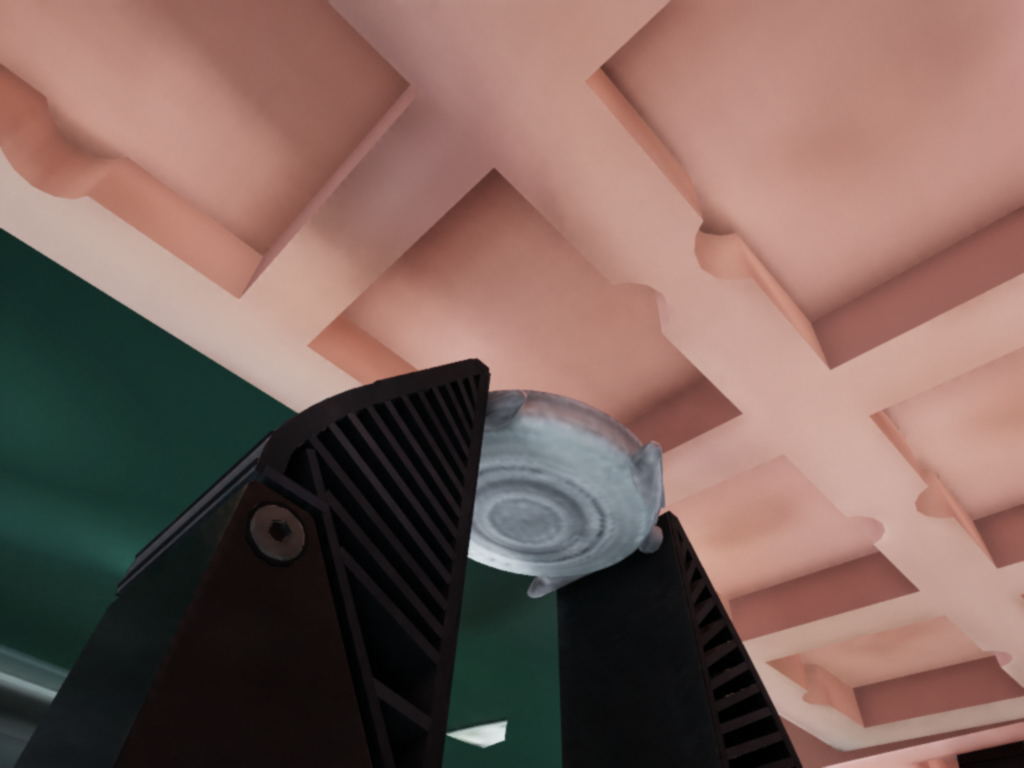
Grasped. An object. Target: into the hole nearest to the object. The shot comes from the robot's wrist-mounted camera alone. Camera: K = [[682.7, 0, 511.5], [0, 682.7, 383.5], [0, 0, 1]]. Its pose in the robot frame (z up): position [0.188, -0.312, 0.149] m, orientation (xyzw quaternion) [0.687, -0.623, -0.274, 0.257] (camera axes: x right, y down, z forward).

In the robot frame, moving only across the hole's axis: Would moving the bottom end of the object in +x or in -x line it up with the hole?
-x
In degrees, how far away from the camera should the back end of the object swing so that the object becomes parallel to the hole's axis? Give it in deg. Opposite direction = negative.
1
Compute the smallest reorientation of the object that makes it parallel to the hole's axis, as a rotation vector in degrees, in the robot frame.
[6, 0, 0]
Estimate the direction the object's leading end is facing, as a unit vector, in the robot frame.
[0.00, -0.10, -0.99]
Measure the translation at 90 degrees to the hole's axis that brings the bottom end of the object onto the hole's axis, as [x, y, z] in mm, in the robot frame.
[-13.2, 1.3, 0.0]
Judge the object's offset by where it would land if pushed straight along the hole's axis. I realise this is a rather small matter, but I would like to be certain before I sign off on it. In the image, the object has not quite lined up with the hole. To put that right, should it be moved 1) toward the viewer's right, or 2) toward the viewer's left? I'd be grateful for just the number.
2
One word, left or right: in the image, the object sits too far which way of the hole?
right
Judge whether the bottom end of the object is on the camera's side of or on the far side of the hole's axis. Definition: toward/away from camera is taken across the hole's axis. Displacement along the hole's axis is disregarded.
camera's side
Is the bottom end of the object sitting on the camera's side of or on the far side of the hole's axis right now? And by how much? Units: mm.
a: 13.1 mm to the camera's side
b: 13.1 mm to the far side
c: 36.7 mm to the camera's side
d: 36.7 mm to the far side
a
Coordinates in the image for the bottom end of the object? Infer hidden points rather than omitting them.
(533,471)
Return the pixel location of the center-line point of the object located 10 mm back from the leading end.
(525,519)
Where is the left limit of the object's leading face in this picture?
(416,455)
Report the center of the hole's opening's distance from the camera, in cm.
15.4 cm
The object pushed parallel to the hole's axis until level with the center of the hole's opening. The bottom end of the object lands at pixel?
(539,333)
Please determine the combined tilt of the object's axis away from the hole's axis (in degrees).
6
